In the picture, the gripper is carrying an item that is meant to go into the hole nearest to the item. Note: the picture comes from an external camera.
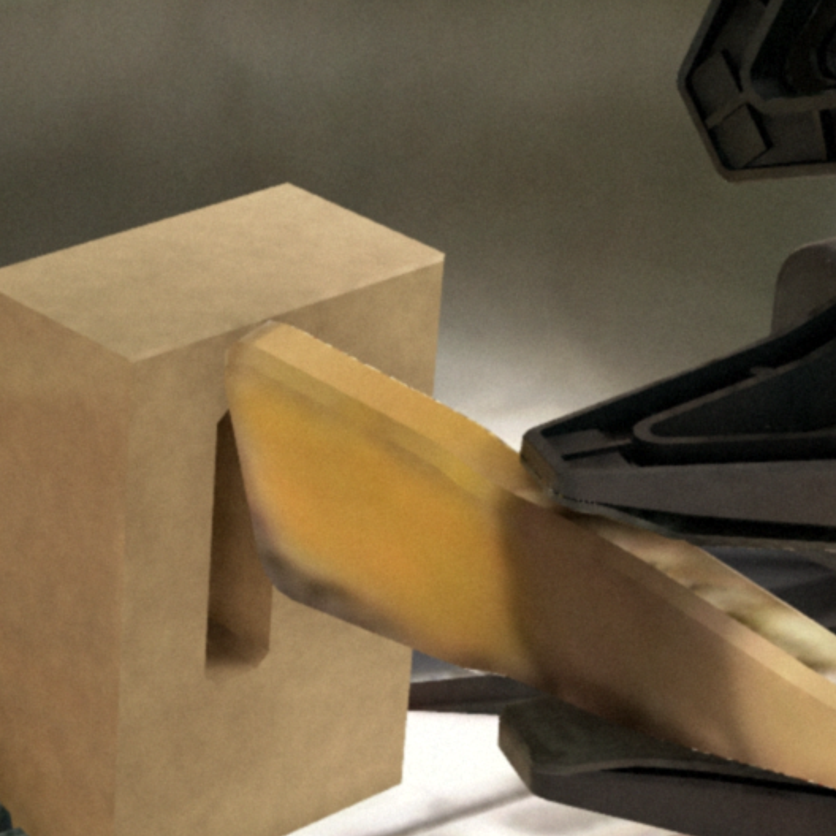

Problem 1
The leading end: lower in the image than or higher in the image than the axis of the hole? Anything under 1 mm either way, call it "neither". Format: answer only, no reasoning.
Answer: Higher

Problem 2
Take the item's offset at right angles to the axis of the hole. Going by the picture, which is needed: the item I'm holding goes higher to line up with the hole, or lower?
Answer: lower

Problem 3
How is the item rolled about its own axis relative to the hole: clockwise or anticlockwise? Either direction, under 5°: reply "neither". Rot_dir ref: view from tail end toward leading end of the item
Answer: Anticlockwise

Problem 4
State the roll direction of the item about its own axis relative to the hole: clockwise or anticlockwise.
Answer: Anticlockwise

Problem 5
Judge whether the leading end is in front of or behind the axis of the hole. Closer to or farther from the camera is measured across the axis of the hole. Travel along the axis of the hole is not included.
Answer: In front

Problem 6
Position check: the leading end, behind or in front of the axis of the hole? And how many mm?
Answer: In front, 25 mm

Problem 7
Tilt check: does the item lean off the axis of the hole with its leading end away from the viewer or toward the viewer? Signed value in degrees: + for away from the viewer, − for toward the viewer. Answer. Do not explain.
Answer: 1

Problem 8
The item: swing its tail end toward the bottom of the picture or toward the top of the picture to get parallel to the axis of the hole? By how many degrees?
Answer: Down, 2°

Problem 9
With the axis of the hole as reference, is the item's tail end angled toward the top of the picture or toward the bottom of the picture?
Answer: Up

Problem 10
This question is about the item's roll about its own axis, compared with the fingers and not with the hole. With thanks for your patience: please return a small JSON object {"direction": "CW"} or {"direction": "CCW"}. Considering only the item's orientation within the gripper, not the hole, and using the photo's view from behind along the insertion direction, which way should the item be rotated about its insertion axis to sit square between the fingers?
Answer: {"direction": "CW"}
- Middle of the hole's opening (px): [243, 540]
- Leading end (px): [257, 448]
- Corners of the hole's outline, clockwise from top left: [217, 411], [284, 387], [268, 663], [203, 689]
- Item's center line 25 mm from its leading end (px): [414, 522]
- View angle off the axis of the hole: 50°
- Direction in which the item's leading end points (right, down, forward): [-0.67, -0.33, 0.66]
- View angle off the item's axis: 48°

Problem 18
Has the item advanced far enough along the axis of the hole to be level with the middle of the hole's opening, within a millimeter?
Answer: No
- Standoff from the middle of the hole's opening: 16 mm
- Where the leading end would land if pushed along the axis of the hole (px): [161, 397]
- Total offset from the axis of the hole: 27 mm
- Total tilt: 2°
